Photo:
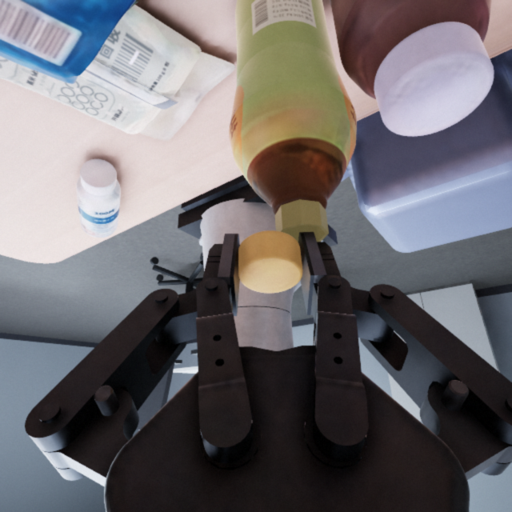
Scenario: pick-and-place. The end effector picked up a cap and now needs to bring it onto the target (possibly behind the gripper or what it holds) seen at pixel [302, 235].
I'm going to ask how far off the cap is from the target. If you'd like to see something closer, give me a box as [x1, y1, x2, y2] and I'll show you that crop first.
[160, 180, 350, 370]
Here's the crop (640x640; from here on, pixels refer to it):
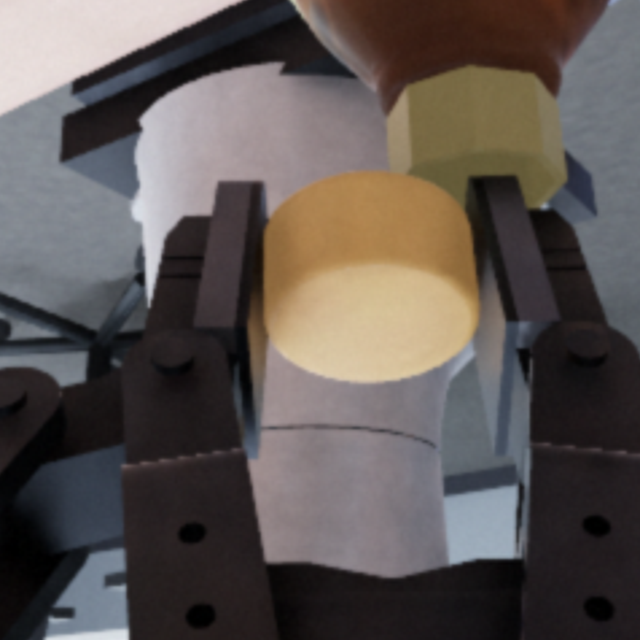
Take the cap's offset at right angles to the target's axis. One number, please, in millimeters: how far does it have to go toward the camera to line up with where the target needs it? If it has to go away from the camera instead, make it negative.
+3.2 mm
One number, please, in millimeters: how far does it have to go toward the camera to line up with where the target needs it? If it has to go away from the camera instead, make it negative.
+3.2 mm
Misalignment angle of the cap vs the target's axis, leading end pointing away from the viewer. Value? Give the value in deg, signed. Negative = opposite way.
+16.1
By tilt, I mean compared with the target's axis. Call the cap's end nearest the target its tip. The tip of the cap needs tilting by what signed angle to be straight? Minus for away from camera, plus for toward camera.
+16.1°
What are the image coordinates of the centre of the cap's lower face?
[366, 237]
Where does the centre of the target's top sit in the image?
[478, 188]
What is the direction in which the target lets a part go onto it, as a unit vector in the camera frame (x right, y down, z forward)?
[-0.03, -0.92, 0.39]
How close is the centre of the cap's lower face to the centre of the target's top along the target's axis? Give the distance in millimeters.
5.1 mm
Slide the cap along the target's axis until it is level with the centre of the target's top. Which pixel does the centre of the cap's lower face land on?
[365, 206]
